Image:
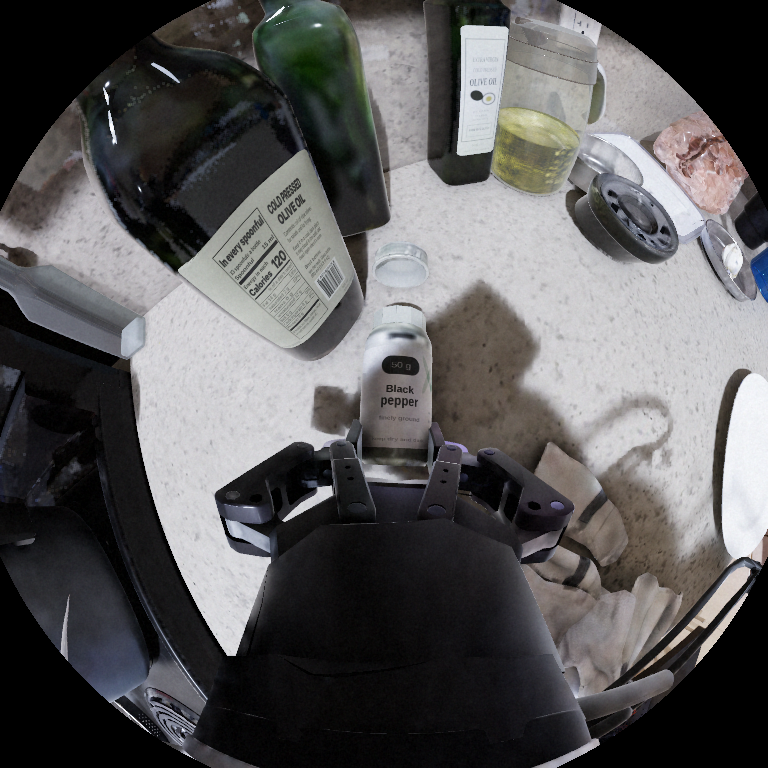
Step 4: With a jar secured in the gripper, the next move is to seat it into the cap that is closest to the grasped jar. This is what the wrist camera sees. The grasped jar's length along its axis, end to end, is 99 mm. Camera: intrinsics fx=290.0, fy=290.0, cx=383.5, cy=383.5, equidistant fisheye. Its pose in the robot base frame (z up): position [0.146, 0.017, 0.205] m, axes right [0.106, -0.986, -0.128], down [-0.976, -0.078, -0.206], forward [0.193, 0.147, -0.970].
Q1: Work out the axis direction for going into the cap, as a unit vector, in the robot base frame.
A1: [1.00, 0.06, -0.05]
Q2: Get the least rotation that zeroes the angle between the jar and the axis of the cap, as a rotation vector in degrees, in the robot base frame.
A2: [0, -1, 0]
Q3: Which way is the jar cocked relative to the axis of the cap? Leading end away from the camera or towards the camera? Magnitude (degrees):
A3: 1° away
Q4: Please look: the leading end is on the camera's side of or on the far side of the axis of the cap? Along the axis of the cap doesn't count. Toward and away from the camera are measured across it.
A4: far side
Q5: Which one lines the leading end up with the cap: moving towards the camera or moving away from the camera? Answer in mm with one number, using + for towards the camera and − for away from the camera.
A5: +4.5
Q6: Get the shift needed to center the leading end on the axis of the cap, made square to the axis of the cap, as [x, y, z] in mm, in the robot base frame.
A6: [0.2, -0.2, 4.5]
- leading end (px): (399, 318)
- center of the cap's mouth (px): (400, 272)
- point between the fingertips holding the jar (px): (395, 434)
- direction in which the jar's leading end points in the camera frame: [0.05, -0.96, 0.26]
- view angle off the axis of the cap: 54°
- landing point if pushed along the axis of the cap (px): (400, 276)
